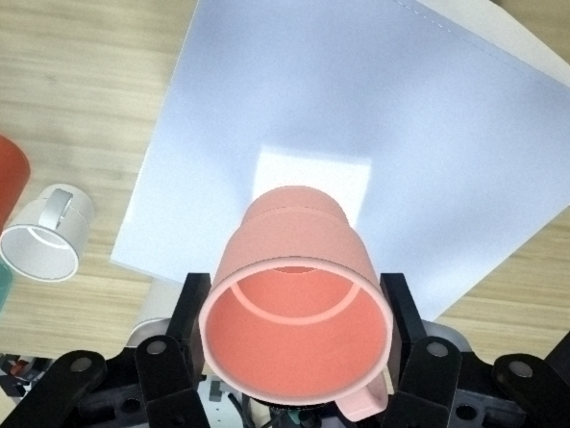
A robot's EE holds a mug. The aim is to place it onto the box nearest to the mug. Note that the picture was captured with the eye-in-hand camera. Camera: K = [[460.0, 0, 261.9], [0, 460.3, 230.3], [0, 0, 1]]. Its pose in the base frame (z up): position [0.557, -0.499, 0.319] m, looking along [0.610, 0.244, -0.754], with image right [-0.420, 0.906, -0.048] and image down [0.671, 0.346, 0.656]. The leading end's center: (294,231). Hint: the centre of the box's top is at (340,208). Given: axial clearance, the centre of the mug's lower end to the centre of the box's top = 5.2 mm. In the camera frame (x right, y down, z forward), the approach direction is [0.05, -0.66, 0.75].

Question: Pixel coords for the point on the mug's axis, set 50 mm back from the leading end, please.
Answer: (294,307)
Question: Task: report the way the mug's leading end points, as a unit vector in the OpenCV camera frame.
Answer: [0.06, -0.52, 0.85]
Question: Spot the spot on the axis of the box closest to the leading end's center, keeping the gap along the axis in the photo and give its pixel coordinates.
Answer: (341,215)
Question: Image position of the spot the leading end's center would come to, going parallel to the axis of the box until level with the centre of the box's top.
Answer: (294,224)
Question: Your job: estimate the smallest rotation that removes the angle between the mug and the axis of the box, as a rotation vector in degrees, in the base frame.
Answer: [-5, 9, 0]
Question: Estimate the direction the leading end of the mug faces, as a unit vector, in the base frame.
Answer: [0.15, 0.08, -0.99]
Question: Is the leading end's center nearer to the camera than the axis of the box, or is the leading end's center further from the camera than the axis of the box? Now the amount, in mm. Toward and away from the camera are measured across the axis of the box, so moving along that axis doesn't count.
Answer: further, 7 mm
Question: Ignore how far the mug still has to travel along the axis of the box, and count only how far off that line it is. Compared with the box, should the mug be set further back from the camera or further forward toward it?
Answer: Further forward
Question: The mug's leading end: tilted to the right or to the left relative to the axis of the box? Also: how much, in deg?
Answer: left, 1 degree
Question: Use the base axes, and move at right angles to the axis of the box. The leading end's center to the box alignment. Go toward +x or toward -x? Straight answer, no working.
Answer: -x
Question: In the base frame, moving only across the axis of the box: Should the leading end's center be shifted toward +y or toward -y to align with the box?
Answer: +y
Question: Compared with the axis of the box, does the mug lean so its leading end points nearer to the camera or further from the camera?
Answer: further
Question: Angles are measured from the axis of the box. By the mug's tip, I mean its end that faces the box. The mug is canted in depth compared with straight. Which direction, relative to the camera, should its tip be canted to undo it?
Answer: Toward the camera
